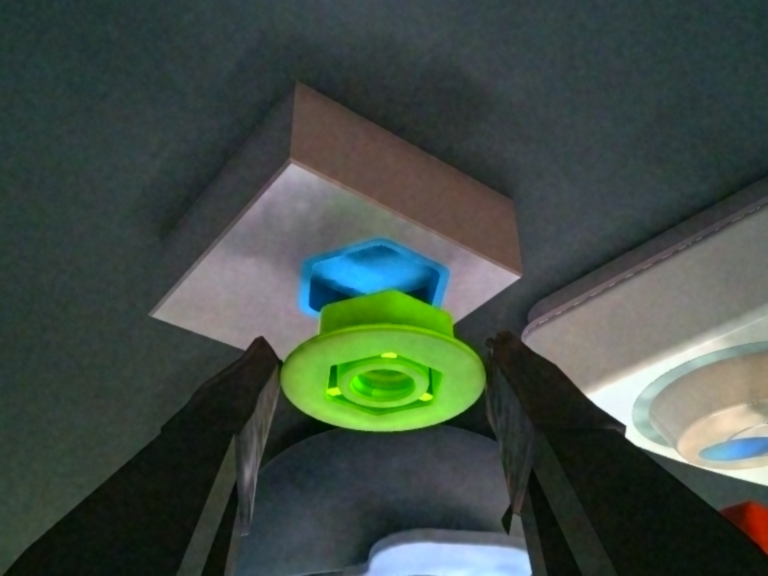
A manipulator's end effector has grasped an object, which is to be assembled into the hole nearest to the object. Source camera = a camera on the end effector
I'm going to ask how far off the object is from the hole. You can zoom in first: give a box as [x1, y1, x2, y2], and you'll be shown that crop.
[270, 180, 540, 450]
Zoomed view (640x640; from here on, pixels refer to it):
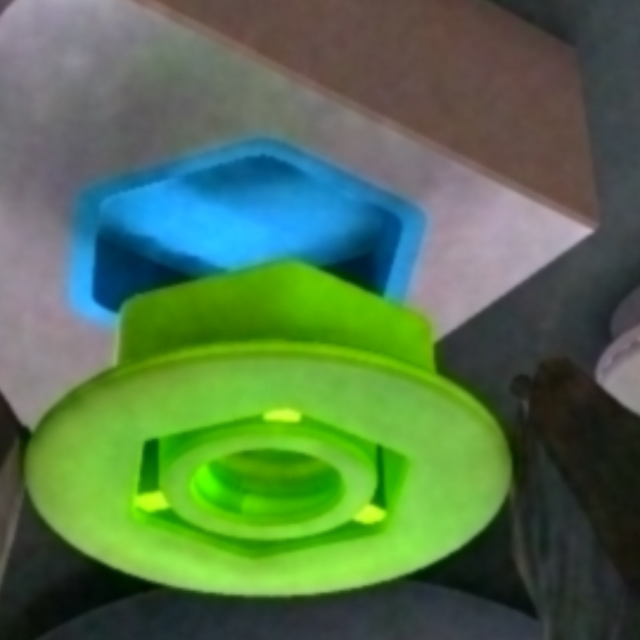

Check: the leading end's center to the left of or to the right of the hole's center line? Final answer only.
Right

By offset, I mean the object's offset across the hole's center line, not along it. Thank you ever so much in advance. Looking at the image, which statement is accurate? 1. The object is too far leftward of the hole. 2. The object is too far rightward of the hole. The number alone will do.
2

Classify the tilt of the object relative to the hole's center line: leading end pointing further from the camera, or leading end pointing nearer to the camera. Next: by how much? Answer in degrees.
0.6° nearer

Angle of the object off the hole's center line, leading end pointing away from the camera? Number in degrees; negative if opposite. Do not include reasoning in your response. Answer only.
-0.6

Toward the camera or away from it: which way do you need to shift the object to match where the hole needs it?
Away

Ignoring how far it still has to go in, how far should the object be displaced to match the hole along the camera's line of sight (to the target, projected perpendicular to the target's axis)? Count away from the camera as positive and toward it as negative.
+2.7 mm
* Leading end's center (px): x=268, y=356
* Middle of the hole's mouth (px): x=243, y=261
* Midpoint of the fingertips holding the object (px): x=268, y=395
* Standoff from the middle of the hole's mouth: 11.4 mm
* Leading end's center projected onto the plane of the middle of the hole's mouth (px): x=266, y=242
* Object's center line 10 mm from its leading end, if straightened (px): x=269, y=465
